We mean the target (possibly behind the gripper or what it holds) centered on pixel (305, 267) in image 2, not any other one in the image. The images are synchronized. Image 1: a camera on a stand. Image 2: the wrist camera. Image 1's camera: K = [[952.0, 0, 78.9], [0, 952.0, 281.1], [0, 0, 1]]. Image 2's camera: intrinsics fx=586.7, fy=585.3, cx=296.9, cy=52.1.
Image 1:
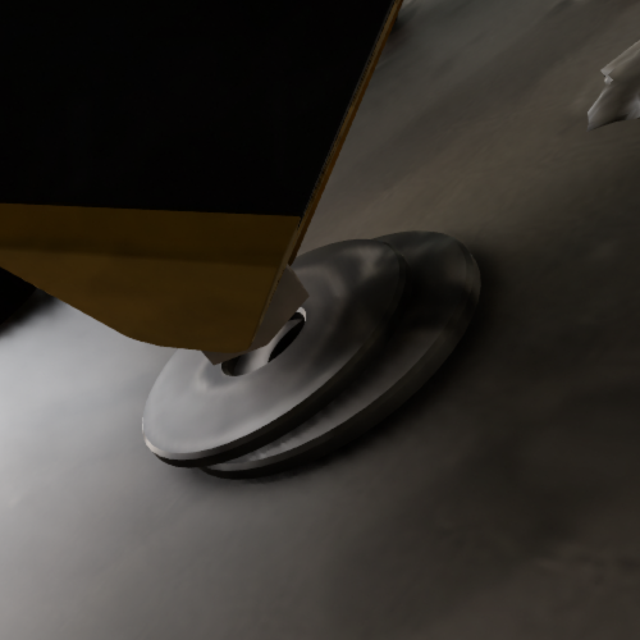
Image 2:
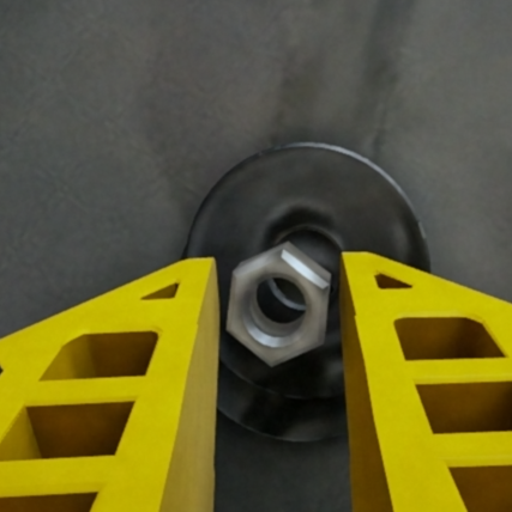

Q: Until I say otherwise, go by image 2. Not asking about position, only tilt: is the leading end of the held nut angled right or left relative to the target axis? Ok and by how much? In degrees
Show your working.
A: Leading end at (282,295)
10 mm back along its center line: (274,313)
If it were straight, that would be at (276,313)
The difference has a component of 2.1 px left
At about 6.65 px/mm, that's 2.1 / 6.65 = 0.3 mm
Its back end leans asin(0.3 / 10) = 2° that way, so its leading end points right
=> Right, 2°

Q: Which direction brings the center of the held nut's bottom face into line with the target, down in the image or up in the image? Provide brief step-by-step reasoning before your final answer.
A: Leading end at (282,295), target at (305,267)
Gap along the axis ≈ 5.2 mm
Pushed straight on, it lands at (285,287)
Its miss has a component of 19.6 px down in the image
Scale that way ≈ 5.93 px/mm
Offset = 19.6 / 5.93 = 3.3 mm
=> Up

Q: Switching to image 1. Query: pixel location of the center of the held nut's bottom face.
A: (255,318)

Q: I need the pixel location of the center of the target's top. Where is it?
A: (262,340)

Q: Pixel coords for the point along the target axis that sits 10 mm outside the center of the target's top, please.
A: (220,287)

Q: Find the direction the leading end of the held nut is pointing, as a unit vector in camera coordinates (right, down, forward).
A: [0.64, 0.72, 0.26]

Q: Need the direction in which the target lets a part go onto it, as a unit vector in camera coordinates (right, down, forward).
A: [0.63, 0.74, 0.24]

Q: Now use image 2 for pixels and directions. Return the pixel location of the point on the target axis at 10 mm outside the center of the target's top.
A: (302,282)

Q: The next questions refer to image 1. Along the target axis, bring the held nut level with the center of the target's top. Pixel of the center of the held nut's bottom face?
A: (277,346)

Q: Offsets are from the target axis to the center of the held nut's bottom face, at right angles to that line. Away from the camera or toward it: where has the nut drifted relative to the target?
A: Toward it

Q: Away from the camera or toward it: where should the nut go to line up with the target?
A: Away from it
